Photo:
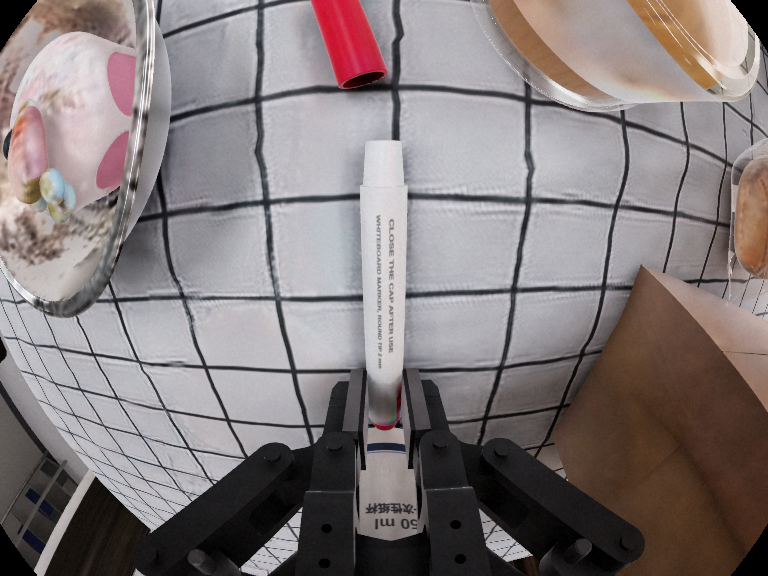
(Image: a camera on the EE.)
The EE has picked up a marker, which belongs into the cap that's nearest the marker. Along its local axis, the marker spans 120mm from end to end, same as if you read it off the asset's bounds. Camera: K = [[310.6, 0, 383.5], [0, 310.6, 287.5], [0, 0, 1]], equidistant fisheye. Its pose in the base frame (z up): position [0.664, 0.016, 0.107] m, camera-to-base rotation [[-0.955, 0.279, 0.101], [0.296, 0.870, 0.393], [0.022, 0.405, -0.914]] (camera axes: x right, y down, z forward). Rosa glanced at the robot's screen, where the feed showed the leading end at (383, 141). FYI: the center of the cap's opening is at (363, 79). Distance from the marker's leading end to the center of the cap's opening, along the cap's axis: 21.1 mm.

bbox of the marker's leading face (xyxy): [365, 140, 401, 141]
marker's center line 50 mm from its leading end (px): (384, 289)
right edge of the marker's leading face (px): (401, 141)
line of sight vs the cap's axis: 76°
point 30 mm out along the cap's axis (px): (392, 167)
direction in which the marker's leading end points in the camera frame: [0.00, -0.91, -0.41]
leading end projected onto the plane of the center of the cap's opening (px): (362, 79)

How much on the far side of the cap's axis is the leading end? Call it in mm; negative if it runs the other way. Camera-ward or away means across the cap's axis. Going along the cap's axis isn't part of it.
-0.3

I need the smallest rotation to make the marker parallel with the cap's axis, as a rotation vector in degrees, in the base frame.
[0, 0, 17]

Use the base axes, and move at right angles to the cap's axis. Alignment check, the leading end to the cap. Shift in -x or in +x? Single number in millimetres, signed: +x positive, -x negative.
-0.1

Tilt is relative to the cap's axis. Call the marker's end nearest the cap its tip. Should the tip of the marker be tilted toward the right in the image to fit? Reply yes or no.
no

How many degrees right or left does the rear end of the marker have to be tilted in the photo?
17° right.

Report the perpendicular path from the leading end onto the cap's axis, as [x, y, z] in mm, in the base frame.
[-0.1, 0.0, -0.3]
